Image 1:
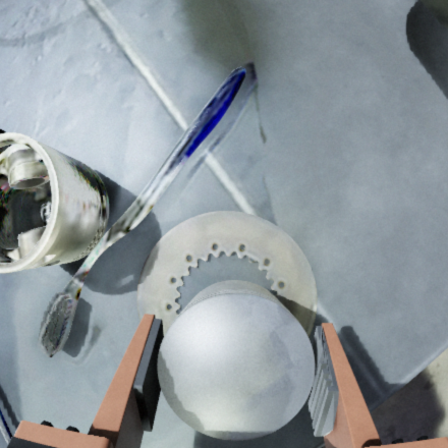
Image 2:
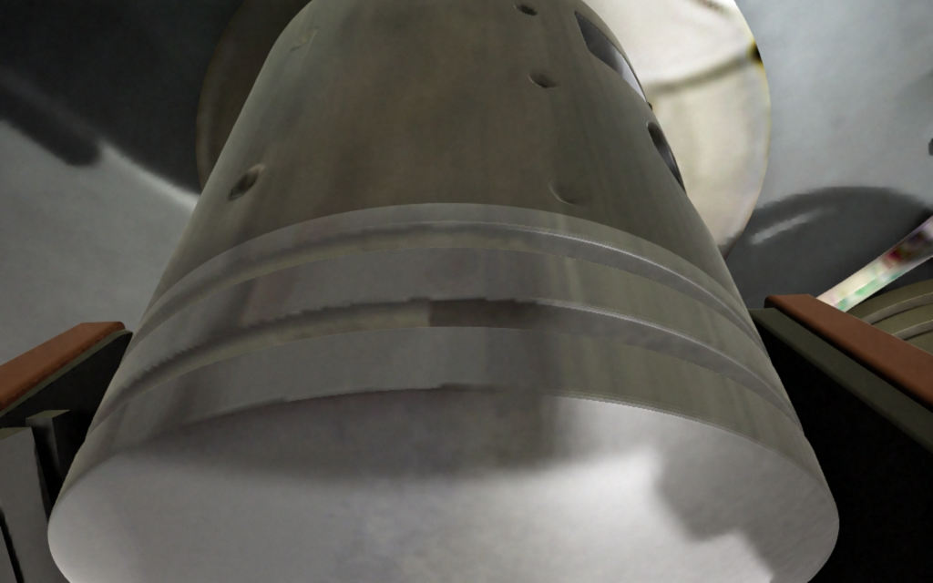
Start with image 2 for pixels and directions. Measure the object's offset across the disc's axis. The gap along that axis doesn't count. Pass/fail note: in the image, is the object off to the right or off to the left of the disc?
Off to the left
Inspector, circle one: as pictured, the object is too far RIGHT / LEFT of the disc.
Left
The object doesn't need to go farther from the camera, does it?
Yes, it does.
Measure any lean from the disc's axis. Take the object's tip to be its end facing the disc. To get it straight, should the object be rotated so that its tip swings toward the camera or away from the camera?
Away from the camera
